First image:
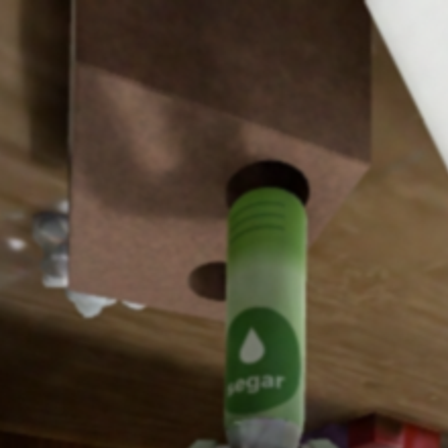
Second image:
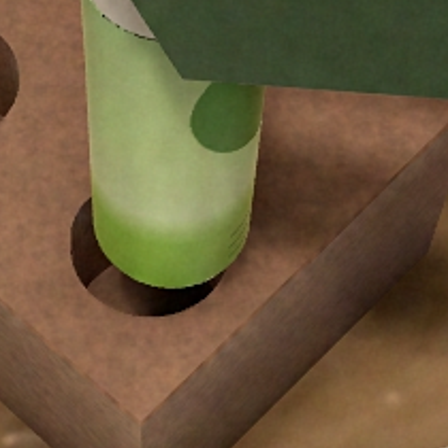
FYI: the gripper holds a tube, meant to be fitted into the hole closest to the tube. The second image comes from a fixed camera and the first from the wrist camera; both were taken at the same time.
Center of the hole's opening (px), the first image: (266, 195)
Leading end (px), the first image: (266, 215)
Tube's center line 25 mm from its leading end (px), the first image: (267, 317)
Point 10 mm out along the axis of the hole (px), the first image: (266, 235)
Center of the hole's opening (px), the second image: (149, 243)
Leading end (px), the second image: (170, 224)
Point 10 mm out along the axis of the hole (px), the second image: (148, 206)
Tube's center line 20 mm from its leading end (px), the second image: (173, 143)
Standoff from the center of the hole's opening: 7 mm
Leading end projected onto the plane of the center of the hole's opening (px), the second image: (170, 249)
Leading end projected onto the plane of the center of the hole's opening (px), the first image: (266, 186)
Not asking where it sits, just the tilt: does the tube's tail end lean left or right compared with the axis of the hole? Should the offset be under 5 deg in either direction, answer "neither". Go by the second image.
neither
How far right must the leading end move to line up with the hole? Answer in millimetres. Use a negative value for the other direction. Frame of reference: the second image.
-3
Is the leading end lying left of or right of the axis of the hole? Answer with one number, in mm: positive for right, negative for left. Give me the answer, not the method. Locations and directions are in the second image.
+3
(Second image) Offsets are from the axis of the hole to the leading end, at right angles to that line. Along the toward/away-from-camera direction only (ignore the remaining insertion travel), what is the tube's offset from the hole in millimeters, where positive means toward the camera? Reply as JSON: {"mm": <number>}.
{"mm": 1}
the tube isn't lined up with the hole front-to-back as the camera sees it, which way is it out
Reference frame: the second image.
forward, toward the camera
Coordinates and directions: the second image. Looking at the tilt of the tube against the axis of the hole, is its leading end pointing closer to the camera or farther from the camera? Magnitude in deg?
1 deg farther
